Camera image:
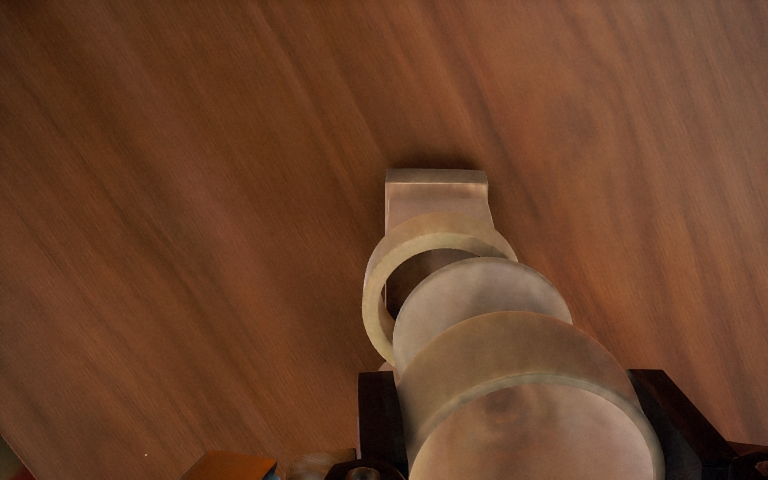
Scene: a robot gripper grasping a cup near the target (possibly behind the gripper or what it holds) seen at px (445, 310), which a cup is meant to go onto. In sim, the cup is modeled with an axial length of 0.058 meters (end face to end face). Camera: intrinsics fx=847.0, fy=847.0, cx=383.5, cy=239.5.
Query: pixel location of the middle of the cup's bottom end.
(481, 337)
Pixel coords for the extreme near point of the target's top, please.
(434, 232)
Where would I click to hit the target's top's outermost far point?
(455, 382)
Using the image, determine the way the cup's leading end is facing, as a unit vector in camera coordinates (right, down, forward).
[-0.04, -0.35, 0.93]
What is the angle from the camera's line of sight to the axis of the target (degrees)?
27
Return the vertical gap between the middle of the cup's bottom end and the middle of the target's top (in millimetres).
9.3
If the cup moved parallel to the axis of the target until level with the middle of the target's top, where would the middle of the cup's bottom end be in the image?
(478, 319)
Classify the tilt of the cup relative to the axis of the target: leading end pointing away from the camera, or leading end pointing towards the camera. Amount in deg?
1 degree away
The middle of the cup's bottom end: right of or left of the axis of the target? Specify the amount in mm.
7.7 mm right
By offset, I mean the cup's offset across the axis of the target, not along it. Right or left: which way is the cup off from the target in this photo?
It's off to the right.
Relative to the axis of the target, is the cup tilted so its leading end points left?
Yes
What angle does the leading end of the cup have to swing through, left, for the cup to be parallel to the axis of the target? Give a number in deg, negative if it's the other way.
-4
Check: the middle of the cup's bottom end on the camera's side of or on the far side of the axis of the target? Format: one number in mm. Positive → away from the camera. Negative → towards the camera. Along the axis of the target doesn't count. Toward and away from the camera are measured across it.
3.4
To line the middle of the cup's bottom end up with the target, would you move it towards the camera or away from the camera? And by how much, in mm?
3.4 mm towards
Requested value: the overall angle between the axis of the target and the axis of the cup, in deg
4
